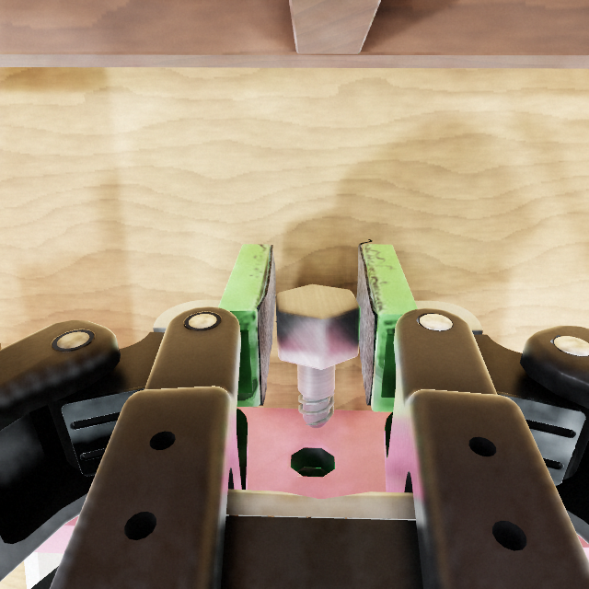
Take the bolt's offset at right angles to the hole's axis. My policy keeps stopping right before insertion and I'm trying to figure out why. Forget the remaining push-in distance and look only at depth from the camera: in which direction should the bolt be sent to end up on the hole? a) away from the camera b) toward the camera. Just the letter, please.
b

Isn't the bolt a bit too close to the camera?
No

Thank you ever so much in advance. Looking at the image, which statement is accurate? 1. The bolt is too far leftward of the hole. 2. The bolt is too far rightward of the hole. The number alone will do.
2

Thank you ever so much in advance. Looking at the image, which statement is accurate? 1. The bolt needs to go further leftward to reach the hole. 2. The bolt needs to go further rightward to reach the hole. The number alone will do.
1

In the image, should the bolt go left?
Yes

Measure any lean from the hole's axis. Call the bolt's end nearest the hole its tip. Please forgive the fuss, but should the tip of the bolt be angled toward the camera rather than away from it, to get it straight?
Yes

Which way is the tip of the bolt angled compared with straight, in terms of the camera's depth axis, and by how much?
Away from the camera, 3°

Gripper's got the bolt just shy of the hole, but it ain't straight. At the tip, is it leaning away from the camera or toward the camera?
Away
